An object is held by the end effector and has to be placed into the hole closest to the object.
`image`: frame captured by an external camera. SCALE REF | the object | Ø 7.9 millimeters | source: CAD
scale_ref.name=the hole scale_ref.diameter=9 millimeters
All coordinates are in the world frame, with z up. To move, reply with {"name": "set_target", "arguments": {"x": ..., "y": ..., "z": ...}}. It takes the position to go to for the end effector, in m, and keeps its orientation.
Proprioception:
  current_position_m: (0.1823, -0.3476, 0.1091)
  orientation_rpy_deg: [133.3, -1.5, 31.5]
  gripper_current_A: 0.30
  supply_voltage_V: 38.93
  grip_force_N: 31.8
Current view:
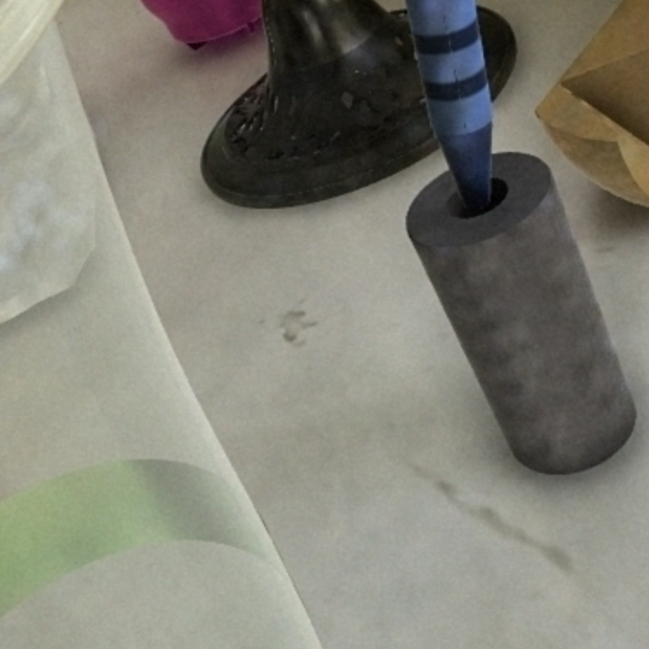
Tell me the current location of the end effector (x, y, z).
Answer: (0.1823, -0.3476, 0.1091)
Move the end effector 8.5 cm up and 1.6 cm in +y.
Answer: {"name": "set_target", "arguments": {"x": 0.1823, "y": -0.3316, "z": 0.1941}}
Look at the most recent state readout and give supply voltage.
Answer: 38.93 V
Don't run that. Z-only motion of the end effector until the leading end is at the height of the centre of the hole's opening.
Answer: {"name": "set_target", "arguments": {"x": 0.1823, "y": -0.3476, "z": 0.1068}}
